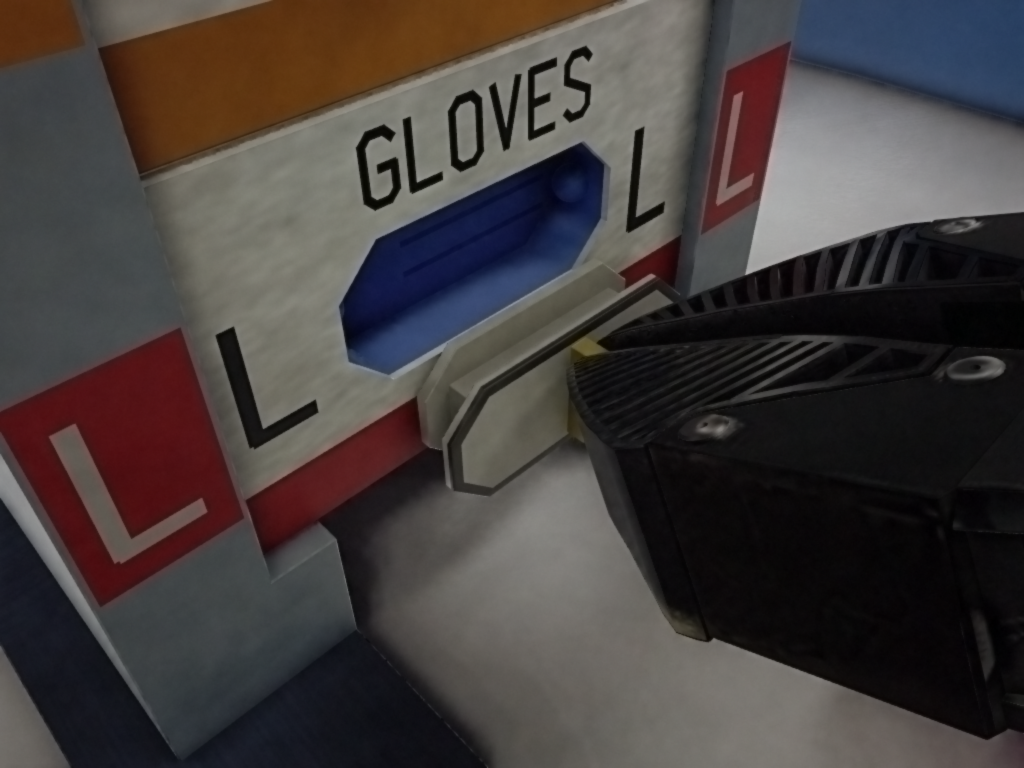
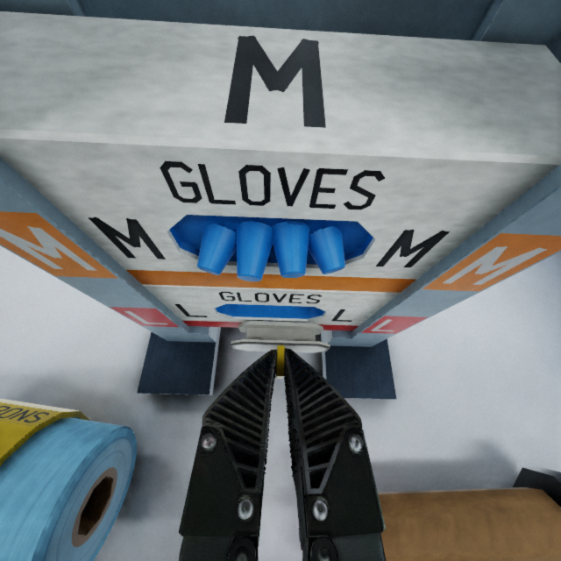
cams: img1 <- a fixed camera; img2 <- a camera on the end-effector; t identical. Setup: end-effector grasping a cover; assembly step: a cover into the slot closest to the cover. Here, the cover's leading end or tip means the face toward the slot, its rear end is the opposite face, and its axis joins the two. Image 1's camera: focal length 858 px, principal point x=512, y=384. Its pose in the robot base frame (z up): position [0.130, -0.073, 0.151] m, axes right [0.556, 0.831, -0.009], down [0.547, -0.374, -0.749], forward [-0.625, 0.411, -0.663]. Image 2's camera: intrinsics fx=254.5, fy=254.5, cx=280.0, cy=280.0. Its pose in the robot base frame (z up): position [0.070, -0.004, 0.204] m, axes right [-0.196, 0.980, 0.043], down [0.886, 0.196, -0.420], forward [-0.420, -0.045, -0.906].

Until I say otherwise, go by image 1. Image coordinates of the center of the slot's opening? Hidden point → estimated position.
x=489, y=258

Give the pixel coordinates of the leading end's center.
x=524, y=352

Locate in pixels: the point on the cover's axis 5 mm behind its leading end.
x=544, y=365

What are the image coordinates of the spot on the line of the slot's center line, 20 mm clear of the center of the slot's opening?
x=581, y=310

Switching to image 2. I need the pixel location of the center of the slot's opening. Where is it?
x=270, y=313

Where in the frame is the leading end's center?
x=280, y=327

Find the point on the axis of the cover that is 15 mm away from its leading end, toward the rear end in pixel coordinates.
x=280, y=352

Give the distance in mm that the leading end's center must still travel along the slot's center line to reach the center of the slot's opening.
1.3 mm

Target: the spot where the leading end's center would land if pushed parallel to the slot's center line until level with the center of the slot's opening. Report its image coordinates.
x=280, y=324

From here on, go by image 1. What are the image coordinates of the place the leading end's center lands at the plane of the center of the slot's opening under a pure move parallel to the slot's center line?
x=519, y=349

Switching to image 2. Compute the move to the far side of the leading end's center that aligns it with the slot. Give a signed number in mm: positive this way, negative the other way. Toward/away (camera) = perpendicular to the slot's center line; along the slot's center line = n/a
-23.0

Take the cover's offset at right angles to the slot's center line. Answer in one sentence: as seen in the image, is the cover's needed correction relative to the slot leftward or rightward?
Its needed correction is leftward.

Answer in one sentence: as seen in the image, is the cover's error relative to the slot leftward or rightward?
Its error is rightward.
